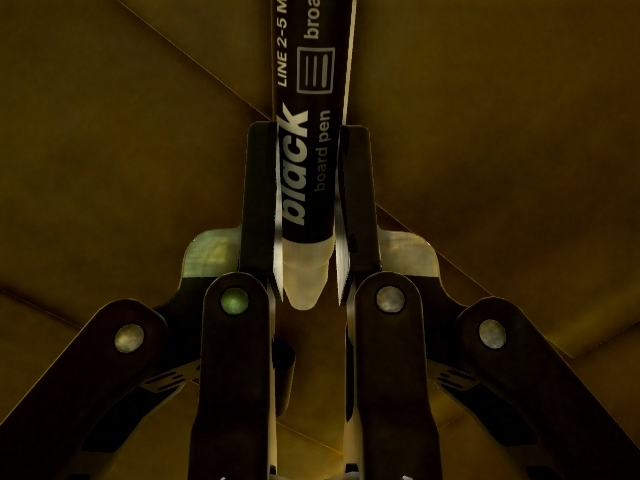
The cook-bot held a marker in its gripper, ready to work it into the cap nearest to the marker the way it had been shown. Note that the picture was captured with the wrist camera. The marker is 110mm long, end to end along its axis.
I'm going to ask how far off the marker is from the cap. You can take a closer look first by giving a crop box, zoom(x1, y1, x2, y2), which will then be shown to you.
zoom(110, 170, 420, 480)
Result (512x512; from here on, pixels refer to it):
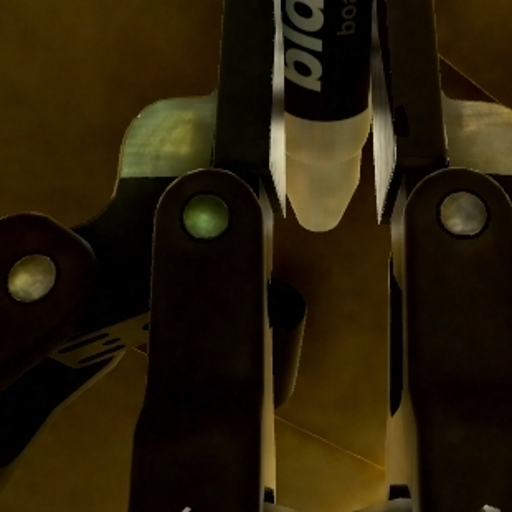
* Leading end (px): (318, 217)
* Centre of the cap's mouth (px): (270, 304)
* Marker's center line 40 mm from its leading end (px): (325, 33)
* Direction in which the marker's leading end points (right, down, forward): [-0.05, 0.82, 0.57]
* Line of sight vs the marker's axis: 48 degrees
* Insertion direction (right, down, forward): [-0.22, 0.82, 0.53]
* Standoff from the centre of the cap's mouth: 25.0 mm
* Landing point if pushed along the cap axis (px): (294, 307)
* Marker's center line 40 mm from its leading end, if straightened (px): (367, 33)
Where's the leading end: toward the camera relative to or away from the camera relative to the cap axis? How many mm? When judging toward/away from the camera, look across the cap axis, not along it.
Away, 0.9 mm
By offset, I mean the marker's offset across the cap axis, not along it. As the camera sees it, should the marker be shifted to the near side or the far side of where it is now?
the near side
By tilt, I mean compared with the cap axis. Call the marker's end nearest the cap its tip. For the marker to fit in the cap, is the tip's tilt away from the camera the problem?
Yes
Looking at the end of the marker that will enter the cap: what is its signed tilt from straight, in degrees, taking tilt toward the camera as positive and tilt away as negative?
-3°
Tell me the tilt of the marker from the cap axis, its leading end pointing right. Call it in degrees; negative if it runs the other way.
10
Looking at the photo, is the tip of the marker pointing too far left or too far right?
It's pointing too far right.
